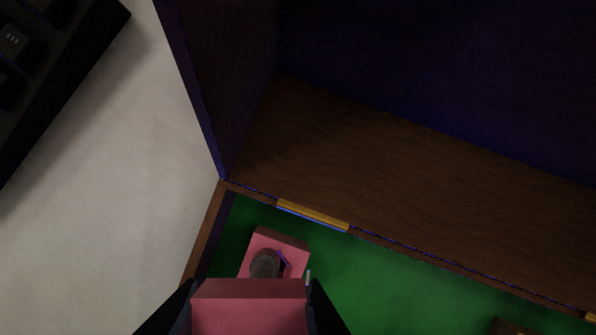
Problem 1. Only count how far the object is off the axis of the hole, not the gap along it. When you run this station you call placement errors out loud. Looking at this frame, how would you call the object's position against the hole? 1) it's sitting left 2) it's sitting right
1
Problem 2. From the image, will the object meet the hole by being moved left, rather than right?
No
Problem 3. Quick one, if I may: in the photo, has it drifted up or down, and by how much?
Up, 4.8 mm
